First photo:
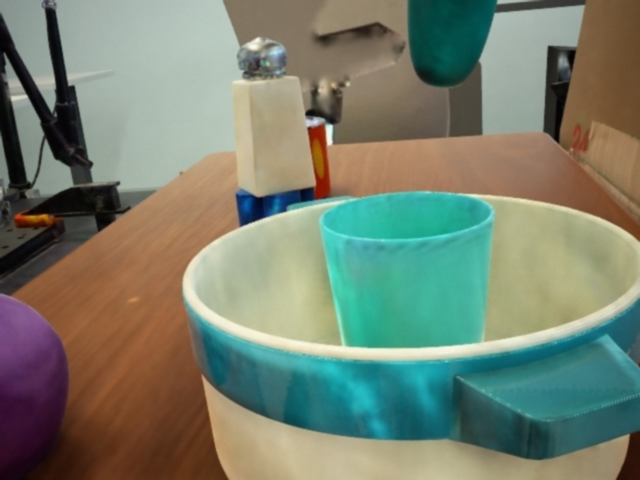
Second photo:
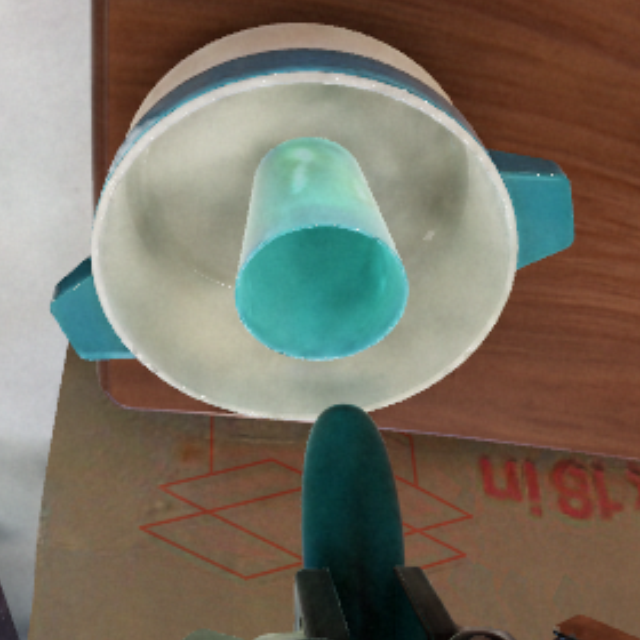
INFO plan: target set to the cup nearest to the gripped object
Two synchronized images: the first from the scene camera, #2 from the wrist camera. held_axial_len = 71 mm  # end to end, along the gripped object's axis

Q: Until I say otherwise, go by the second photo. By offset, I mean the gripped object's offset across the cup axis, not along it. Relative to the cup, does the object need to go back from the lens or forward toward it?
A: Forward toward the lens, 12 mm.
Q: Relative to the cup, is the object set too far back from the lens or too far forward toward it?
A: Too far back from the lens, 12 mm.
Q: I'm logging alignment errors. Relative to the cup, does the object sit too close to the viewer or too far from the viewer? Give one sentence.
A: It sits too far from the viewer.
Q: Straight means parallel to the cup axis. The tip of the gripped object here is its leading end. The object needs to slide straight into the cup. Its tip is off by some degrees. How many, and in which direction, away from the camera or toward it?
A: 10 degrees, toward the camera.
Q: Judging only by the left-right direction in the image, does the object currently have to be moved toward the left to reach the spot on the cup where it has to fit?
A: Yes
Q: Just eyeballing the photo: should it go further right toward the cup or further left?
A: It should go further left.
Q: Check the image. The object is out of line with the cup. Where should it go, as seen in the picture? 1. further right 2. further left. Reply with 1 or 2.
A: 2
